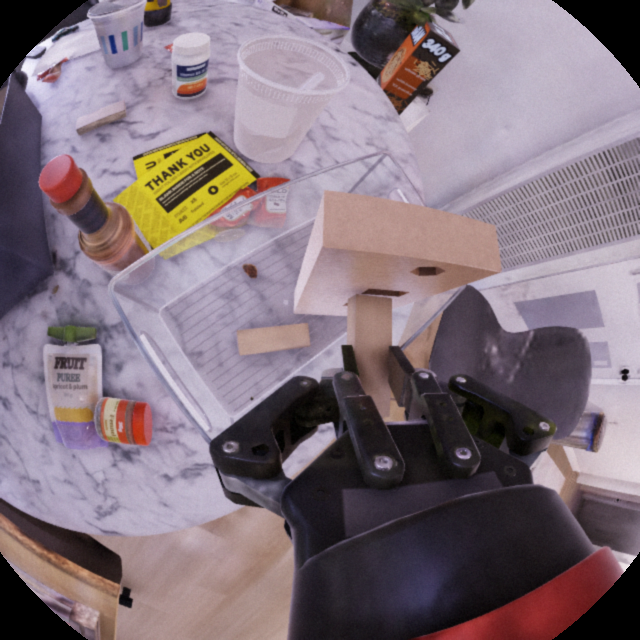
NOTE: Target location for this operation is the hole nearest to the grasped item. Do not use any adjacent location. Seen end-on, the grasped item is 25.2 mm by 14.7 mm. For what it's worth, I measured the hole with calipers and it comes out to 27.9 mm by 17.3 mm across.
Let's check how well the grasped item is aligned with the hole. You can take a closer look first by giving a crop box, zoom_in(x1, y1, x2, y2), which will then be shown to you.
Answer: zoom_in(270, 240, 440, 410)
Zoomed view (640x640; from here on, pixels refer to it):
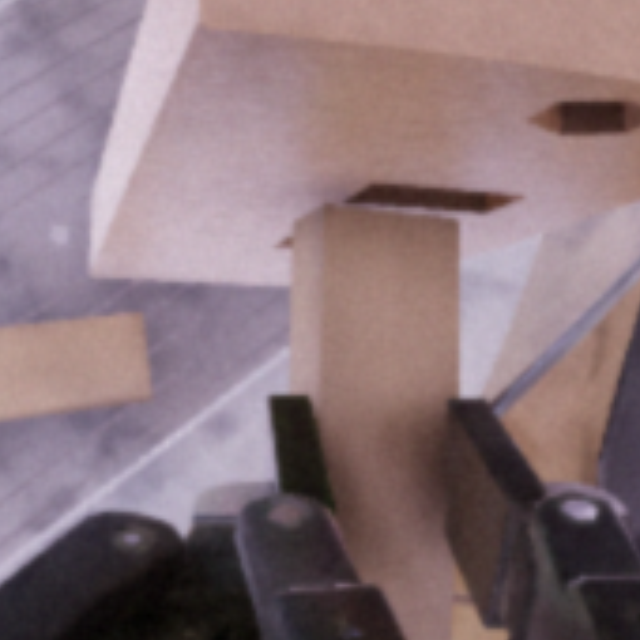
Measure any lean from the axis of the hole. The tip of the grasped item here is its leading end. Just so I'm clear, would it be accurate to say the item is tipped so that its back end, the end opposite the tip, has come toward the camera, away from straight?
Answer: Yes
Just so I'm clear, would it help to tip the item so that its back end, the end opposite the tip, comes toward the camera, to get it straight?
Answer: No
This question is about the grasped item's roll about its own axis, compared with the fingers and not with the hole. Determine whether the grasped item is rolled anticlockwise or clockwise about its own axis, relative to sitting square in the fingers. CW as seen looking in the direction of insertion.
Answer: Clockwise
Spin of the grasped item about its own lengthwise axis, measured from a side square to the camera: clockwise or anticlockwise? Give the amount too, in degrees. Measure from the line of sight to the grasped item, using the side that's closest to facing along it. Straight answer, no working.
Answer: Clockwise, 24°
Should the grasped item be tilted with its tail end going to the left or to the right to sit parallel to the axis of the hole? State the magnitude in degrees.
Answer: 0°
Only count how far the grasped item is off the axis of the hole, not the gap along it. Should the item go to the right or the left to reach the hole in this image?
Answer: The right
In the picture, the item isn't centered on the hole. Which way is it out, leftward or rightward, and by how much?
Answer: Leftward, 10 mm
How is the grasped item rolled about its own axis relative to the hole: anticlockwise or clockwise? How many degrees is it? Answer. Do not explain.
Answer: Clockwise, 6°
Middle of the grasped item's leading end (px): (374, 219)
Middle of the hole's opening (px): (433, 199)
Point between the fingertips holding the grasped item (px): (371, 450)
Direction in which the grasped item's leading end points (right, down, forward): [0.03, -0.99, 0.14]
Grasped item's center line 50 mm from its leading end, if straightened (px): (368, 513)
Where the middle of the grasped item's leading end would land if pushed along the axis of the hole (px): (374, 198)
